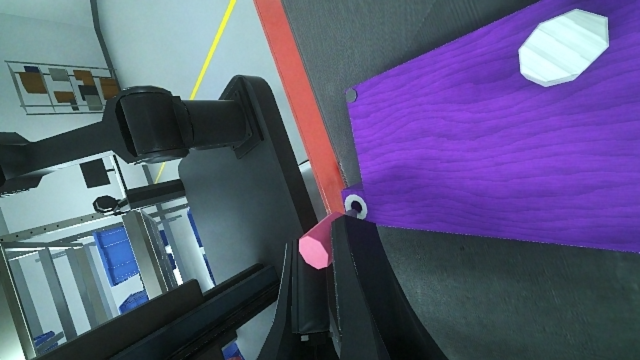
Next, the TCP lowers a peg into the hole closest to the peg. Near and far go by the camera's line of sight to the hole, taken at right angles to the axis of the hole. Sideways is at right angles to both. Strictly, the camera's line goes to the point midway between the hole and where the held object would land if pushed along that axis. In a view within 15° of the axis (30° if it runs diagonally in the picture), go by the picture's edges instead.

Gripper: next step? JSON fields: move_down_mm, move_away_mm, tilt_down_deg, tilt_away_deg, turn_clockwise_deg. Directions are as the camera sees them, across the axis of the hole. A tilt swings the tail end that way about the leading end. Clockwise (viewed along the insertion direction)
{"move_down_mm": -2.4, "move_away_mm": 0.6, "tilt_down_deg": -9, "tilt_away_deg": 6, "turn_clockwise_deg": 0}
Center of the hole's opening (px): (355, 207)
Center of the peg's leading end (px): (354, 211)
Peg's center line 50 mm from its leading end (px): (312, 253)
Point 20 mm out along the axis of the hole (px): (337, 217)
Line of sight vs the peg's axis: 38.2°
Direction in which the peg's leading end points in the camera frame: [0.56, -0.32, 0.76]
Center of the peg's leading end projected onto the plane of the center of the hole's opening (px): (357, 210)
